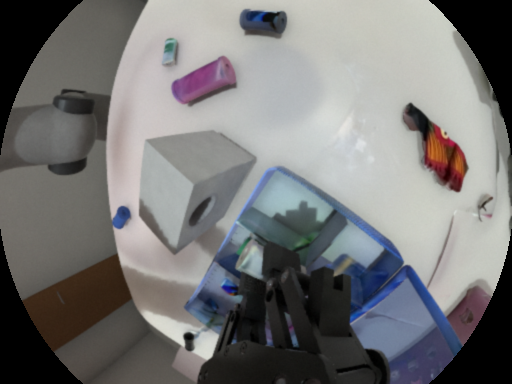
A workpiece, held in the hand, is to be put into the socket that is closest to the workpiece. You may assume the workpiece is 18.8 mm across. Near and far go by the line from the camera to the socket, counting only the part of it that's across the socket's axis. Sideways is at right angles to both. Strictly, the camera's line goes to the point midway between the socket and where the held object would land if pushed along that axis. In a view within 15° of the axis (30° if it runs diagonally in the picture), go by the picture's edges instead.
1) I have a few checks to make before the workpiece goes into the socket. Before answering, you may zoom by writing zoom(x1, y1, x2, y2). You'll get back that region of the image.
zoom(150, 140, 300, 290)
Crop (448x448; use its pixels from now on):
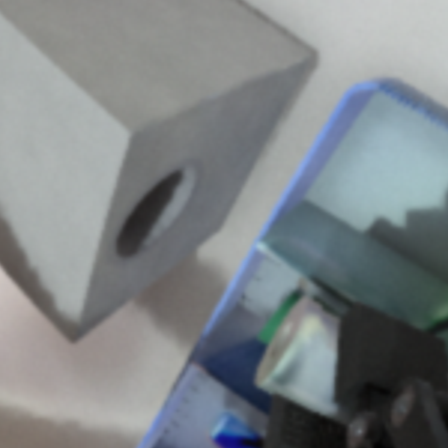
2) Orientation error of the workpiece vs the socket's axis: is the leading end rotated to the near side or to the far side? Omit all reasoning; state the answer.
Near side
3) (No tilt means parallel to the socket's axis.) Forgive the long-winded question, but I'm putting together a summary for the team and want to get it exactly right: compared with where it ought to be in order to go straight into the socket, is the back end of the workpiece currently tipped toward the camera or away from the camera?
Away
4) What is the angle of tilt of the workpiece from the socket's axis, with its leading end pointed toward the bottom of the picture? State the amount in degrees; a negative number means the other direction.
9
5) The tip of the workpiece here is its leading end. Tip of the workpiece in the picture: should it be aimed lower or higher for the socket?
higher
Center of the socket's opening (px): (156, 213)
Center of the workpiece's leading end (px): (280, 340)
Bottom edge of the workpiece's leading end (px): (255, 384)
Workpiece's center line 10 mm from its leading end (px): (327, 365)
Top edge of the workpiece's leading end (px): (305, 295)
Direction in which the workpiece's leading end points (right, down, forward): [-0.85, -0.52, -0.06]
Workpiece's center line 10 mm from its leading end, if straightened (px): (323, 373)
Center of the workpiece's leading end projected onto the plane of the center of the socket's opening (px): (139, 221)
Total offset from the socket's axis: 6.0 mm
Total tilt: 14 deg
